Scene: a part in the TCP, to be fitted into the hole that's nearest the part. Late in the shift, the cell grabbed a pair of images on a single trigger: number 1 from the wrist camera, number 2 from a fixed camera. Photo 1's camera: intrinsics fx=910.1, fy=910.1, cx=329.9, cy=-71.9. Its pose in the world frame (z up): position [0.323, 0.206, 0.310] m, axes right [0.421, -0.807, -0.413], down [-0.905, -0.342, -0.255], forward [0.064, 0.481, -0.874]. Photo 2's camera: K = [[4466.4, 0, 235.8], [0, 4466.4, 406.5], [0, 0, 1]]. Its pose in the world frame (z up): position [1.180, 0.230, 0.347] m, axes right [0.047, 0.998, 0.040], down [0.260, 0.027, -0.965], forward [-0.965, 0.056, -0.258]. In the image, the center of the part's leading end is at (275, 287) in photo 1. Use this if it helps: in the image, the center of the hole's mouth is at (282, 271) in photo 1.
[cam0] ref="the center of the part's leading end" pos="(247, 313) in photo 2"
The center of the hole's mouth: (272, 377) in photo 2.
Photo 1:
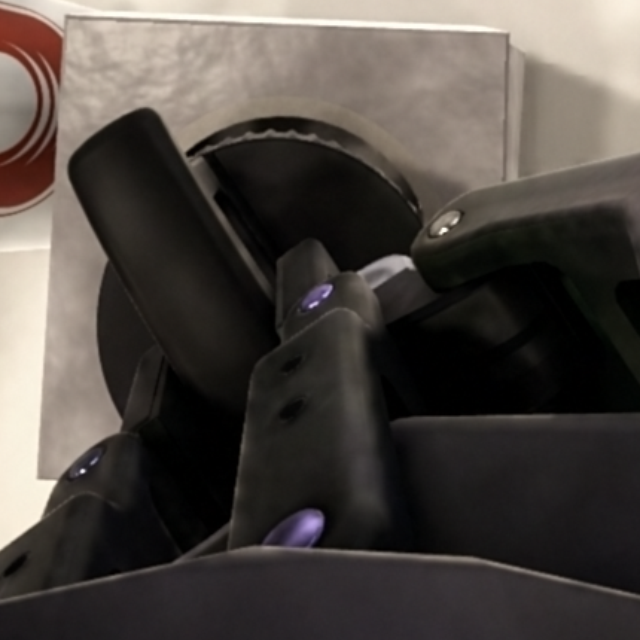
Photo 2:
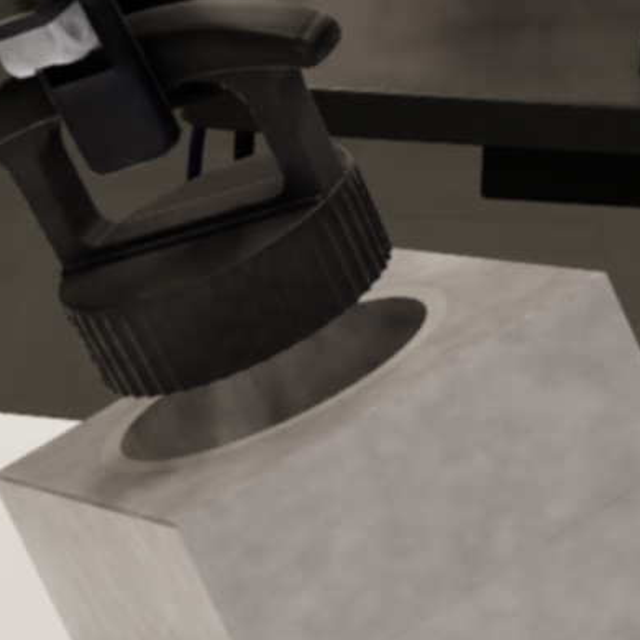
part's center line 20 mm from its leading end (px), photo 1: (273, 313)
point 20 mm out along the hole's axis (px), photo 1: (277, 299)
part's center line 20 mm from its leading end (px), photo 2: (207, 233)
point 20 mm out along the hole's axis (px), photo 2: (233, 295)
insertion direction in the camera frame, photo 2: [0.42, 0.87, 0.26]
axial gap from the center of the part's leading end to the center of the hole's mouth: 1.53 cm
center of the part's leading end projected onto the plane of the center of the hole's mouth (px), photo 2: (277, 376)
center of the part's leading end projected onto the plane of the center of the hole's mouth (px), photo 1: (279, 267)
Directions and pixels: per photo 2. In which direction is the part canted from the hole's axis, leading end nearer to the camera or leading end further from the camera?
further
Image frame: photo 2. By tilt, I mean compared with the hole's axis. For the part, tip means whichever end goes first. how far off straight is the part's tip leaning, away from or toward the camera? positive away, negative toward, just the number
+4°
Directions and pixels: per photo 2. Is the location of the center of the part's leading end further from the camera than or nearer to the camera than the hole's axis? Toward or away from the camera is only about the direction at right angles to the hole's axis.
nearer
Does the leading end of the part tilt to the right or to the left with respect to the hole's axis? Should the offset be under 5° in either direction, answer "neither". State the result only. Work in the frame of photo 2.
neither
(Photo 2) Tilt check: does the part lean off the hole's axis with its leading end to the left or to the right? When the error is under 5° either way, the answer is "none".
none
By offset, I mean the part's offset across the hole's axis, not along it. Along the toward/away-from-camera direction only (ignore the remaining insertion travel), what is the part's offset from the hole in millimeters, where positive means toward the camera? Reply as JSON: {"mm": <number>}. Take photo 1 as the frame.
{"mm": 0.8}
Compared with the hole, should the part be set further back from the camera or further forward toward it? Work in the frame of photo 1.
Further back
